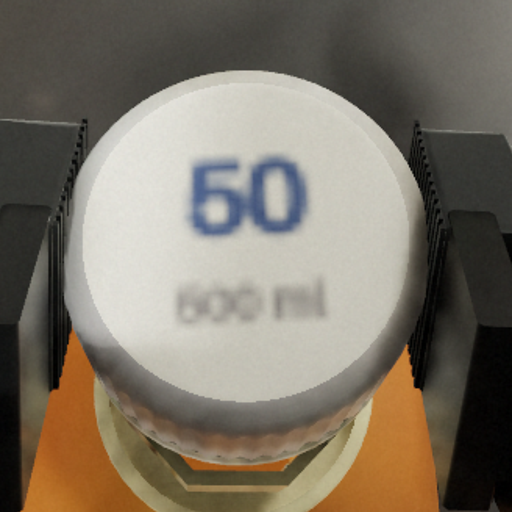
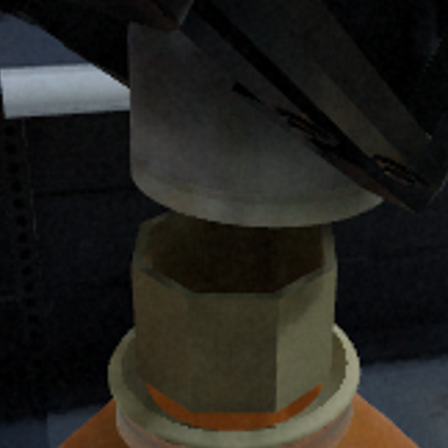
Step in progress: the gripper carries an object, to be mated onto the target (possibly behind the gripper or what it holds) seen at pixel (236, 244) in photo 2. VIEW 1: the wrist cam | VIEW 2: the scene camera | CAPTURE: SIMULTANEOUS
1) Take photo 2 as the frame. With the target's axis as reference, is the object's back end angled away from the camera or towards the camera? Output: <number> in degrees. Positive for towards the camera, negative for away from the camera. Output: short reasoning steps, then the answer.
If it were straight, the object would be seen about 64° from end-on
It's seen about 67° from end-on
Its back end leans 67 - 64 = 3° away from the camera, so its lower end points towards the camera
Answer: -3
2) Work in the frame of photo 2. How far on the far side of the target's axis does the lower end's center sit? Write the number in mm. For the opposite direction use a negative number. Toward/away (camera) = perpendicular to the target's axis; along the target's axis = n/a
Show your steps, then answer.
Lower end at (263, 171), target at (236, 244)
Gap along the axis ≈ 8.4 mm
Pushed straight on, it lands at (262, 230)
Its miss has a component of 15.0 px away from the camera
Scale that way ≈ 3.95 px/mm
Offset = 15.0 / 3.95 = 3.8 mm
Answer: 3.8
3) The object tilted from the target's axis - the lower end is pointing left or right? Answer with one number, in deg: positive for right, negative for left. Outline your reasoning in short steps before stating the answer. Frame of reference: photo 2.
Lower end at (263, 171)
10 mm back along its center line: (266, 94)
If it were straight, that would be at (265, 96)
The difference has a component of 2.0 px right
At about 8.38 px/mm, that's 2.0 / 8.38 = 0.2 mm
Its back end leans asin(0.2 / 10) = 1° that way, so its lower end points left
Answer: -1
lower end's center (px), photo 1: (242, 294)
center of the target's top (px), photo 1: (241, 358)
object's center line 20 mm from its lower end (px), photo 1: (247, 234)
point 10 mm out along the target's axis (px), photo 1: (245, 343)
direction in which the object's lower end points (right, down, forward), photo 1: [-0.07, 0.46, 0.88]
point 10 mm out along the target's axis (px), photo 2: (236, 173)
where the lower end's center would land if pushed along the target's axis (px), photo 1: (239, 309)
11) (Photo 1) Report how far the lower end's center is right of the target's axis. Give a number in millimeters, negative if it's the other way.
-0.3
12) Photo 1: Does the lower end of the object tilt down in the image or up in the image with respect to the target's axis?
down
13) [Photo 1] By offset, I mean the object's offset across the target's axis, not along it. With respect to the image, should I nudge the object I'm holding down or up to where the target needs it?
down
